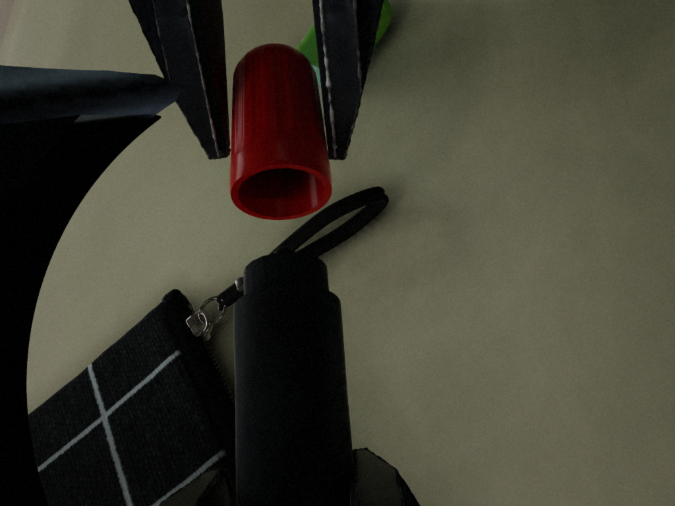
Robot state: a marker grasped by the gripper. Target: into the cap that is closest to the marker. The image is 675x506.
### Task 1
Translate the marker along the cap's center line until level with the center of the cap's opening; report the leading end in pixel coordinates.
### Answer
(281, 198)

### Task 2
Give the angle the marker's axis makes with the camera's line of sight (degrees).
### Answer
61

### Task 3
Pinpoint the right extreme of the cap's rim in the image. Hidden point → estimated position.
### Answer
(325, 191)

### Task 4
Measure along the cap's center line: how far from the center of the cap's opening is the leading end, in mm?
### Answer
11.0 mm

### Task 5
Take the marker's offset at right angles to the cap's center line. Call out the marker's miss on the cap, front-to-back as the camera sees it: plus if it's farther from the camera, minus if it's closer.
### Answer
+1.6 mm

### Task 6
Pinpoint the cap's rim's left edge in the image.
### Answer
(237, 196)

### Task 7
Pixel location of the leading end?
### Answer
(284, 247)

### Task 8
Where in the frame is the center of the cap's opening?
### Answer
(281, 193)

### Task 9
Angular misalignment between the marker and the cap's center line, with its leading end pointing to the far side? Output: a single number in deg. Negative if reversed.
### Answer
0

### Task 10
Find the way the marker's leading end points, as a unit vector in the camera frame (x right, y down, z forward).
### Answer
[-0.08, -0.88, 0.48]
